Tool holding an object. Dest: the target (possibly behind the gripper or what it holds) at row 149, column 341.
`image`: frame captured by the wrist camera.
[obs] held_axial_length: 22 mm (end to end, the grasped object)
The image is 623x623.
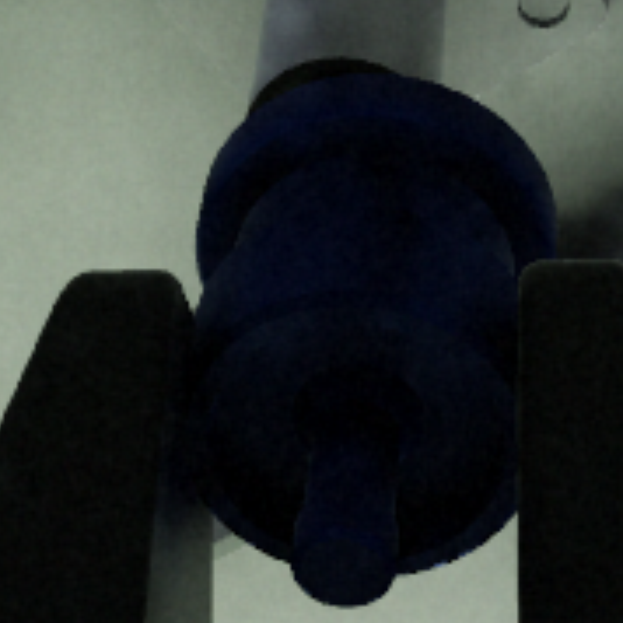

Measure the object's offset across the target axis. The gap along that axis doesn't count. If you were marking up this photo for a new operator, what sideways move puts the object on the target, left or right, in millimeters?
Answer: Left, 2 mm
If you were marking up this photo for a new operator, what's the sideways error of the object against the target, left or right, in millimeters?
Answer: Right, 2 mm
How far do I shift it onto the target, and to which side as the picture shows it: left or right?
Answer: 2 mm to the left
